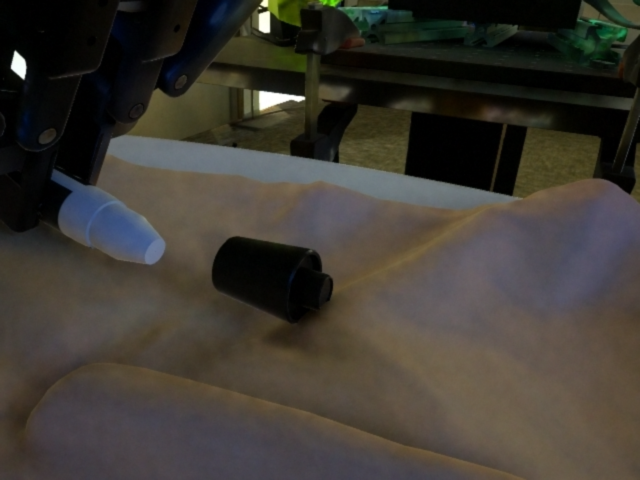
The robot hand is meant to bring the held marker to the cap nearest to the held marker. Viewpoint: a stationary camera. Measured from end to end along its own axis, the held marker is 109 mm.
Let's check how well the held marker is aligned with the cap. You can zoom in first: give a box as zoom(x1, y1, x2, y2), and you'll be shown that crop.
zoom(10, 130, 290, 410)
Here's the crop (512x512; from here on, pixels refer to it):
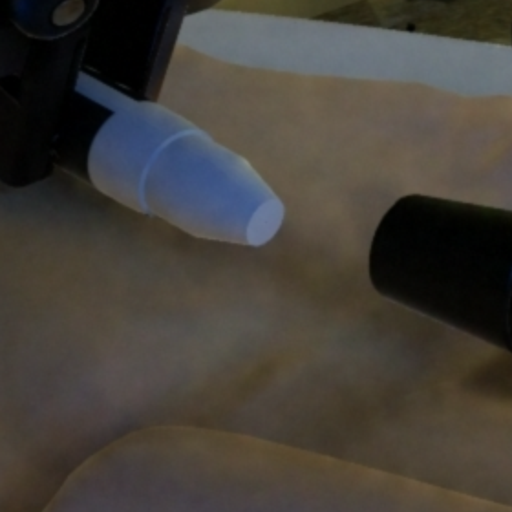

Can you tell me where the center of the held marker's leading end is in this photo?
(265, 222)

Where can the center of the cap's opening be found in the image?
(401, 246)

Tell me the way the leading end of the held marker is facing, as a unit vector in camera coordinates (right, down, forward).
[0.86, 0.41, -0.31]

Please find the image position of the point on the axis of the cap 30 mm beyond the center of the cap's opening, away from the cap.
(244, 199)

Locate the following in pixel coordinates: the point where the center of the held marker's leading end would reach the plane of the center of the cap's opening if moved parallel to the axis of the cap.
(390, 260)

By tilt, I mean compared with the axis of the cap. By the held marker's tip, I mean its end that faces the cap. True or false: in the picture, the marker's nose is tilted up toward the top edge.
False

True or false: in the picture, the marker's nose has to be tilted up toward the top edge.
True

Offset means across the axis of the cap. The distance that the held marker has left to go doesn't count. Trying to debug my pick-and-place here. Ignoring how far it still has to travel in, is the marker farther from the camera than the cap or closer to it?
Closer

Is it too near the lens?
Yes

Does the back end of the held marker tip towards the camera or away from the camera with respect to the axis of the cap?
towards

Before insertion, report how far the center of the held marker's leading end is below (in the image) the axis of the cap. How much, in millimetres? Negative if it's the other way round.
2.5

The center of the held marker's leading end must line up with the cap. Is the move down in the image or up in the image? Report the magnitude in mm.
2.5 mm up
